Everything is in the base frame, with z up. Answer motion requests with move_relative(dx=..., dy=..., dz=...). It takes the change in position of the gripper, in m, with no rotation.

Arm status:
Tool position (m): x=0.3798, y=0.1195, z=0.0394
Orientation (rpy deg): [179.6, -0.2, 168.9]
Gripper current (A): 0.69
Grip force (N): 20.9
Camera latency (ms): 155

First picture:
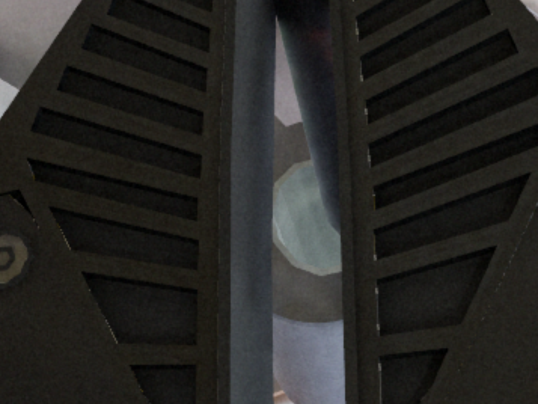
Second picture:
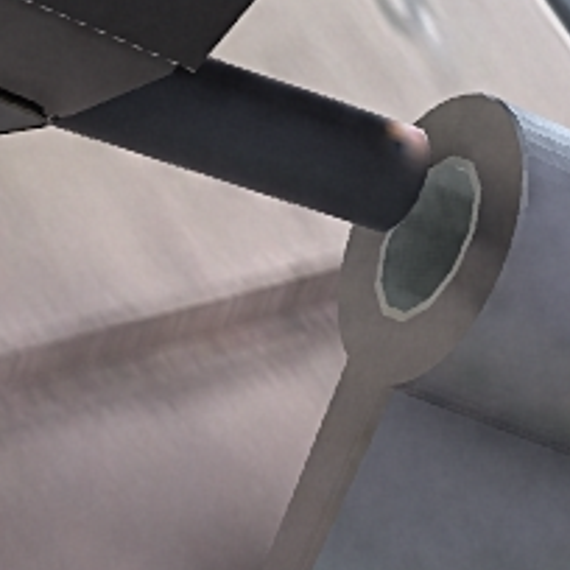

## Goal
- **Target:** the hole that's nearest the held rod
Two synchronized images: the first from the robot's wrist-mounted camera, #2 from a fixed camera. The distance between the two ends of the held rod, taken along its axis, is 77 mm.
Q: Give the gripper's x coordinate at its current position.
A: 0.3798 m
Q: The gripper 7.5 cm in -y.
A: move_relative(dx=0.0000, dy=-0.0750, dz=0.0000)
